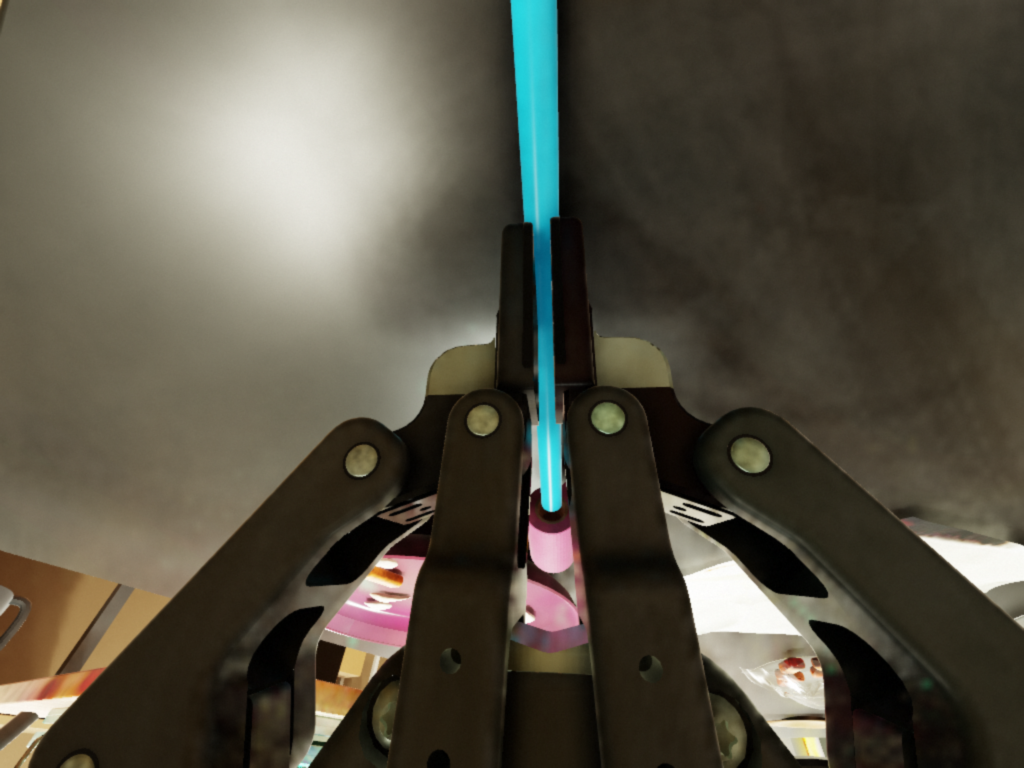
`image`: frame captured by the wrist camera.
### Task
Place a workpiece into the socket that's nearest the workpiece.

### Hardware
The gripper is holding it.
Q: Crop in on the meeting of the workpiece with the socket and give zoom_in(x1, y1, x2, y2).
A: zoom_in(510, 450, 610, 550)
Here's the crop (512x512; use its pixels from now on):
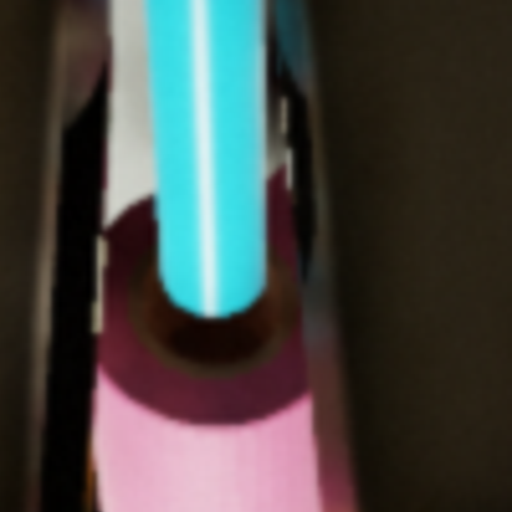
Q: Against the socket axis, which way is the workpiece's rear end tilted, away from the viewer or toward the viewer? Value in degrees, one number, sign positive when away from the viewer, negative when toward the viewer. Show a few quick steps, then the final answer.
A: If it were straight, the workpiece would be seen about 29° from end-on
It's seen about 35° from end-on
Its rear end leans 35 - 29 = 6° away from the viewer, so its leading end points toward the viewer
So: 6
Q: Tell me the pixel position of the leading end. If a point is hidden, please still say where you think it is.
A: (213, 274)
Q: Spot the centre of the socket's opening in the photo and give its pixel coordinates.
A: (212, 298)
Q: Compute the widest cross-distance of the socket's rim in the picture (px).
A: 143
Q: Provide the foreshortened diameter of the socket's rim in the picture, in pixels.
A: 130
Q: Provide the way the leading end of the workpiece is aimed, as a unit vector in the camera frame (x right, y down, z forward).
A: [0.08, 0.78, 0.62]
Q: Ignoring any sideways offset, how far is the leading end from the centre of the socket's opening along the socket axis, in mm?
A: 3.7 mm
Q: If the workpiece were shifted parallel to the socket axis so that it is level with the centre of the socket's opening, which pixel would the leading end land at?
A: (214, 300)
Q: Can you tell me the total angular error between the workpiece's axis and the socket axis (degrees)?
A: 7
